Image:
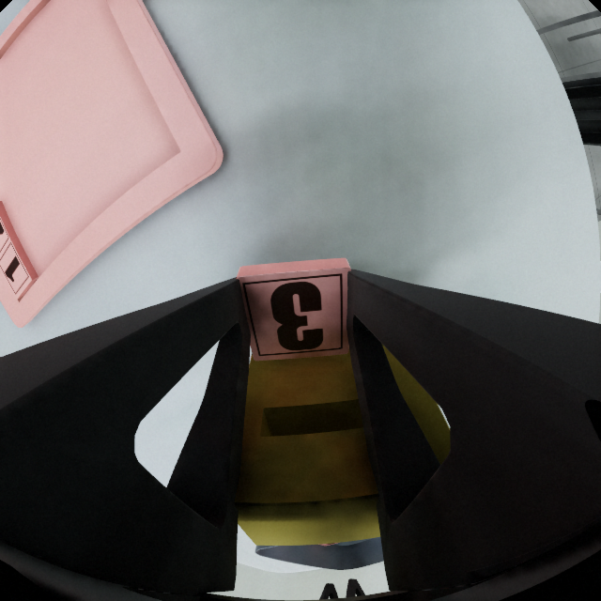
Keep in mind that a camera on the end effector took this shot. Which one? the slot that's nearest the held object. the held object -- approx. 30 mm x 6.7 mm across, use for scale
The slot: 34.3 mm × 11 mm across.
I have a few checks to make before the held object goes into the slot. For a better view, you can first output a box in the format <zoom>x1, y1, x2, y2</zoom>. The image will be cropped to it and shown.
<zoom>180, 190, 450, 460</zoom>
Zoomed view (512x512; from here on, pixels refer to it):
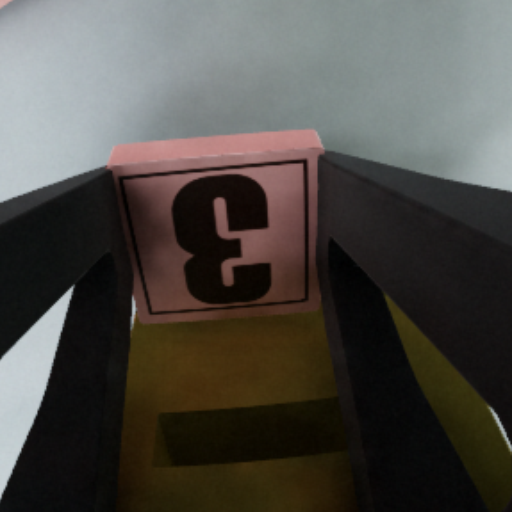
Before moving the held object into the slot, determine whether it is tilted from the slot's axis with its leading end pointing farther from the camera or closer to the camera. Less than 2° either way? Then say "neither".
Farther
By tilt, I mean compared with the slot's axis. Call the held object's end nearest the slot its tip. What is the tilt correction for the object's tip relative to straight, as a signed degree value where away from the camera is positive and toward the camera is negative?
-7.6°
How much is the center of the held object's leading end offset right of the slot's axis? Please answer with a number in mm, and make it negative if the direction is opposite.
-4
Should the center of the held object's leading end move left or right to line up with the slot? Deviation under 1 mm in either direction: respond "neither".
Right
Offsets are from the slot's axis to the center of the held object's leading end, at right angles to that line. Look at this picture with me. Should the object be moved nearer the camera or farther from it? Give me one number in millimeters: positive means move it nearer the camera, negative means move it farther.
+22 mm
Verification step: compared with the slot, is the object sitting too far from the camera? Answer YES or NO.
YES
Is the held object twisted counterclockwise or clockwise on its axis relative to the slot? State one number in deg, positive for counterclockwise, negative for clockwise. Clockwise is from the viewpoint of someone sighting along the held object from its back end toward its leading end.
0.6
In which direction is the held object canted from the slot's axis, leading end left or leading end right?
Left
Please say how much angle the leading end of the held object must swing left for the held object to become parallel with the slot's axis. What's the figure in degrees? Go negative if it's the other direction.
-1.8
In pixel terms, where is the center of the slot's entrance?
(270, 431)
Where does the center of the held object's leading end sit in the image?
(228, 305)
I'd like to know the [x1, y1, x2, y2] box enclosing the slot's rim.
[151, 391, 394, 467]
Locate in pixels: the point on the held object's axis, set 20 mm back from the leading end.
(219, 206)
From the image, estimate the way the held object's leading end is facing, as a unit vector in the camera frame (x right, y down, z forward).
[0.07, 0.84, 0.54]
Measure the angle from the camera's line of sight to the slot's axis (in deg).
41.1
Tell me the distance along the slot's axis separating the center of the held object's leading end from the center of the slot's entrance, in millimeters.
8
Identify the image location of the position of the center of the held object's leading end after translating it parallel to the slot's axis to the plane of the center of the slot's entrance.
(233, 341)
